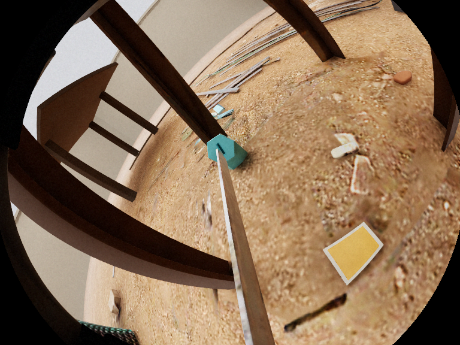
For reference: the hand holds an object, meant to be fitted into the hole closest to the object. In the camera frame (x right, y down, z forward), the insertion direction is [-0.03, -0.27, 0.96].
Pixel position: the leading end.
(221, 154)

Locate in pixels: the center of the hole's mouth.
(220, 149)

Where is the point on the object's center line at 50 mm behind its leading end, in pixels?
(224, 172)

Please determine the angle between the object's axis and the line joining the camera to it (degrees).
20°

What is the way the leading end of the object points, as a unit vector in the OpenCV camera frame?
[-0.12, -0.44, 0.89]

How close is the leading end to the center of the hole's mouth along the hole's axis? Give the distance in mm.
Can't tell exactly when looking along the axis: about 24 to 49 mm. A look from the side would help.

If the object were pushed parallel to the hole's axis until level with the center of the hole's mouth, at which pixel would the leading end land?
(221, 151)

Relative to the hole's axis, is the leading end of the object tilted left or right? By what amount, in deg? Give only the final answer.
left, 5°

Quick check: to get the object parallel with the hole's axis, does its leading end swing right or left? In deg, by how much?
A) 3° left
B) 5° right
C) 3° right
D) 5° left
B

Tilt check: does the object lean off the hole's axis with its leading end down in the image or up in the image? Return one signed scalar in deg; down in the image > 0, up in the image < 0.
-10

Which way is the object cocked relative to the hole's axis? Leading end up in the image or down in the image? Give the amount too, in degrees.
up, 10°

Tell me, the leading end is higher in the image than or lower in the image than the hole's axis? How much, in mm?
lower, 3 mm
